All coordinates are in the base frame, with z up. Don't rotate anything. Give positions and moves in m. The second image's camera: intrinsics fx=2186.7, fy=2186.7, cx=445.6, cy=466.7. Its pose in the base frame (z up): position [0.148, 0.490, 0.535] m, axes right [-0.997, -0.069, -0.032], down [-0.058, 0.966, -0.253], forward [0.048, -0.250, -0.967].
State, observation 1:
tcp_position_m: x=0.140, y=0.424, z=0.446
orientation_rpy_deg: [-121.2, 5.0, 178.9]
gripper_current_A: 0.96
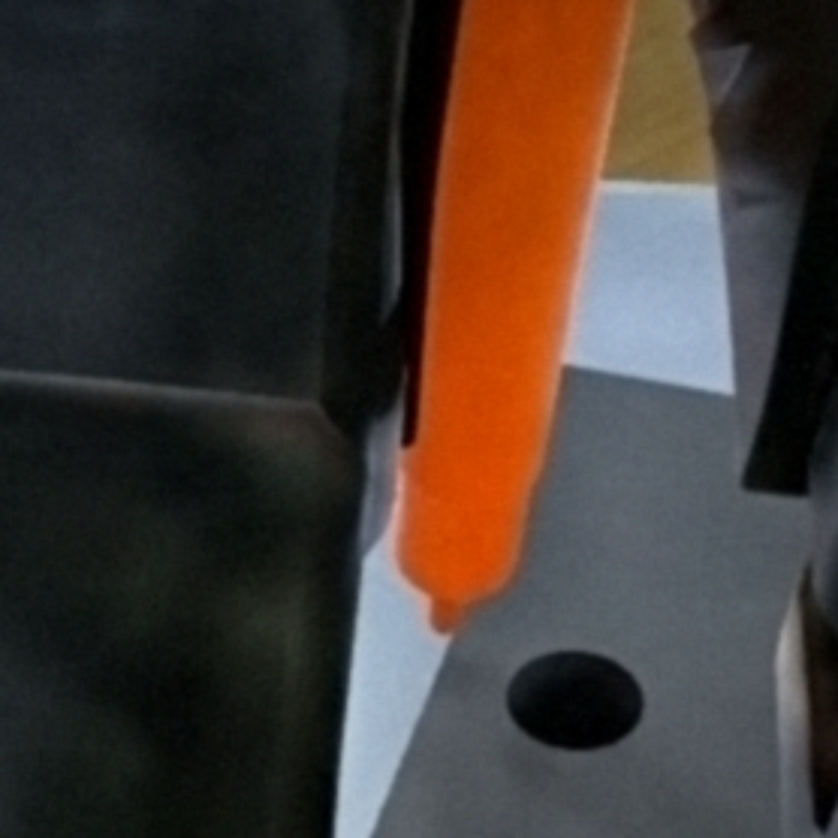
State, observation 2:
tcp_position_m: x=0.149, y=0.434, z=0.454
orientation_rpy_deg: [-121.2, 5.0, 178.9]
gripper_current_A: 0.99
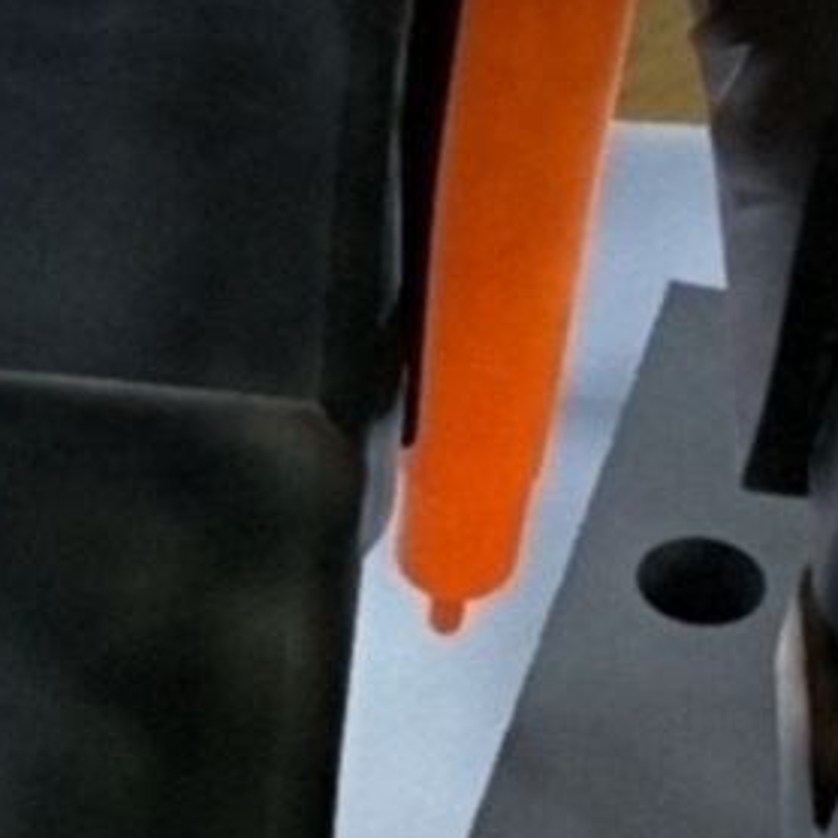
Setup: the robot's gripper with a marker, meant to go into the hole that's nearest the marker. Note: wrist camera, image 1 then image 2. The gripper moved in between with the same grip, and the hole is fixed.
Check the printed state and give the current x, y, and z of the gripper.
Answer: x=0.149, y=0.434, z=0.454
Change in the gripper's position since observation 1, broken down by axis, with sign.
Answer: x=0.009, y=0.010, z=0.008
